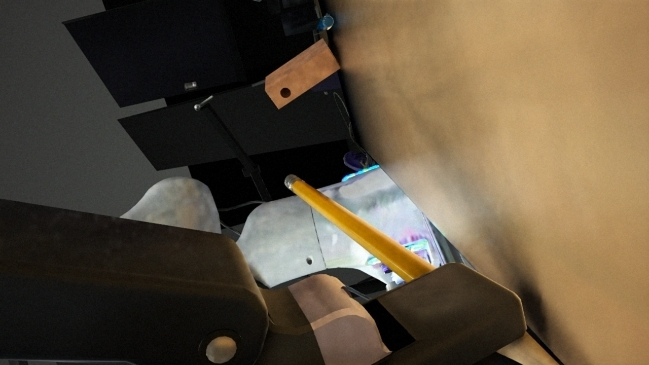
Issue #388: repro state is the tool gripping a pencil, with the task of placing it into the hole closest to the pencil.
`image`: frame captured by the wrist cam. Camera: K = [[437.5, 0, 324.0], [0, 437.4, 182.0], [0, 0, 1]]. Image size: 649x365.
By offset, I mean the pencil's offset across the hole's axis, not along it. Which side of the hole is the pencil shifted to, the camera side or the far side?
The camera side, 4.2 mm.

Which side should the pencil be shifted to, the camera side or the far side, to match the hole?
The far side, 4.2 mm.

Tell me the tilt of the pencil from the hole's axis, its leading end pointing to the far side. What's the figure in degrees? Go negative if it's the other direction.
15

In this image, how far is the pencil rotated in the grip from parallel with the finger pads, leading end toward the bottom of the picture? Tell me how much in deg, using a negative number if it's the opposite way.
0
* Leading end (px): [291, 181]
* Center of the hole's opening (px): [285, 92]
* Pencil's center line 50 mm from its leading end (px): [321, 203]
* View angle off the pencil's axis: 18°
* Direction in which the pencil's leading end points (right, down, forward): [-0.33, -0.19, 0.93]
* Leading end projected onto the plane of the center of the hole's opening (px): [283, 88]
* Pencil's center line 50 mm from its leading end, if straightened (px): [296, 234]
